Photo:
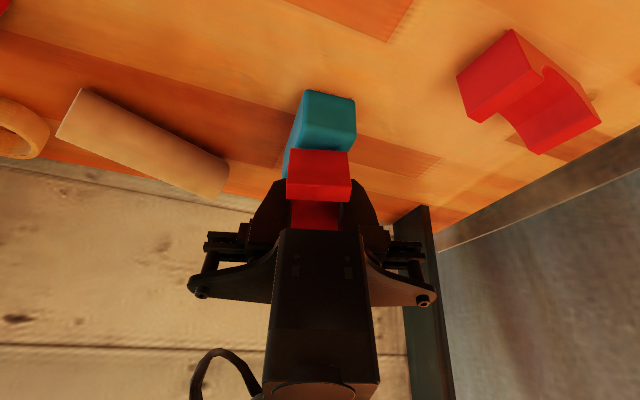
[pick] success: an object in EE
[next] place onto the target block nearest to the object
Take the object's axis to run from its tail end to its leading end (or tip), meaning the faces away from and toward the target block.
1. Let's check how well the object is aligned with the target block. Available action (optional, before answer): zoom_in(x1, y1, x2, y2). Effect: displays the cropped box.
zoom_in(190, 90, 380, 280)
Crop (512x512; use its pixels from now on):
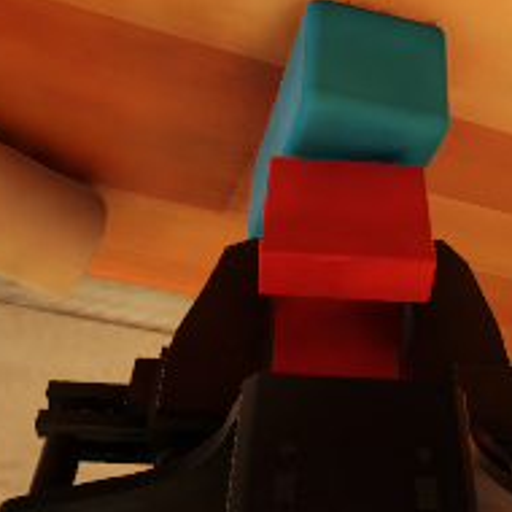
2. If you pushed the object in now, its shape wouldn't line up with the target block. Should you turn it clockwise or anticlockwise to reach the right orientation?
Turn it clockwise.
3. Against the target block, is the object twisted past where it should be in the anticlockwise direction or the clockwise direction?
anticlockwise
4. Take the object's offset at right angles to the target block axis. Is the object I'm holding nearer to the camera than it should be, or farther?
It's farther than it should be.
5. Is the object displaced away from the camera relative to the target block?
Yes
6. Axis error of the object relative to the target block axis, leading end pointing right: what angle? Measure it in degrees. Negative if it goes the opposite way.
0
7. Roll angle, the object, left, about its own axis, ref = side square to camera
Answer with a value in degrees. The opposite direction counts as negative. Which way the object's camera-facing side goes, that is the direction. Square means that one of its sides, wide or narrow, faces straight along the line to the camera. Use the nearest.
-3
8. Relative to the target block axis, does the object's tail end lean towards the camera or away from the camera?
towards
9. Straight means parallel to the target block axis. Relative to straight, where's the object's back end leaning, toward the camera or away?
It's leaning toward the camera.
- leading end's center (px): (337, 277)
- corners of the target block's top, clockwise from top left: (305, 102), (452, 132), (359, 282), (244, 264)
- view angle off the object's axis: 41 degrees
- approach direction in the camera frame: [0.00, -0.87, 0.49]
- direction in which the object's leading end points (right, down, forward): [-0.01, -0.68, 0.73]
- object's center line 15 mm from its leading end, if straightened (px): (336, 341)
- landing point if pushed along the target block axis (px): (337, 221)
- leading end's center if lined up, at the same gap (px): (335, 263)
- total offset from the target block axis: 6 mm
